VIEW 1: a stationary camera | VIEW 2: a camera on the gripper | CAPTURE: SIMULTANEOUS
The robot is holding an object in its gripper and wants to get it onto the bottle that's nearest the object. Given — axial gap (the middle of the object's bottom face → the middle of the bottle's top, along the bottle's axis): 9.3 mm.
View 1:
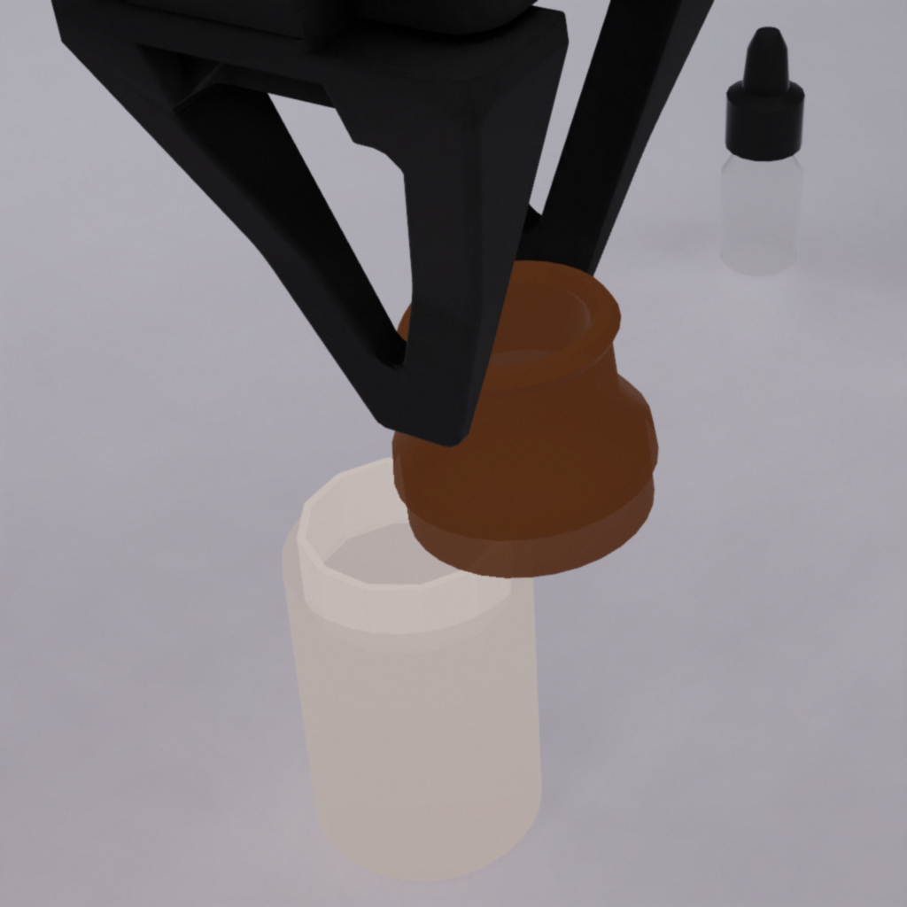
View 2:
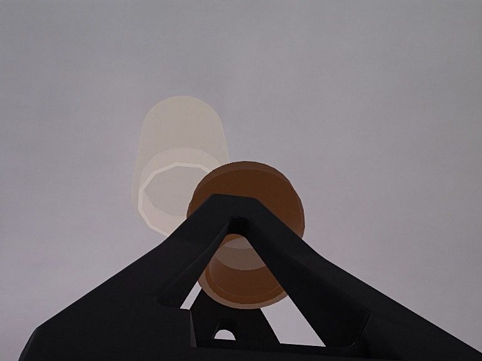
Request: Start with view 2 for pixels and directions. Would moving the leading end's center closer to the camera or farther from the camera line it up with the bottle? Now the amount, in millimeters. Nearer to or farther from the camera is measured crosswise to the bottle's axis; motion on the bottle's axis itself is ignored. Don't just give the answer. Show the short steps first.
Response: View 2: leading end at [244, 207], bottle at [184, 202]
View 1: leading end at [530, 499], bottle at [403, 521]
Let g be the gap along the axis, d the offset away from view 2's camera, and s the offset to the right in view 2
s ≈ 21.8 mm
In view 2 it looks 2.4 mm out along the axis: 0.55 g + 0.83 d - 0.1 s = 2.4
In view 1 it looks 1.7 mm out along the axis: 0.78 g - 0.57 d - 0.27 s = 1.7
Solving: g = 9.3 mm, d = -0.6 mm
Answer: 0.6 mm farther
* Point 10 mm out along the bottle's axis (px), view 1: [399, 472]
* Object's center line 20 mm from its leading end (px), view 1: [516, 393]
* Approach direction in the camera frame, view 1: [0.05, 0.80, 0.60]
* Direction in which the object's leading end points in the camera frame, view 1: [0.13, 0.81, 0.58]
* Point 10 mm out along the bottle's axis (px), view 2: [184, 218]
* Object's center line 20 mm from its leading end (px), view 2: [247, 242]
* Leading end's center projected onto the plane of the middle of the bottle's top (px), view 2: [241, 194]
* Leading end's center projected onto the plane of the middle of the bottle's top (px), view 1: [532, 545]
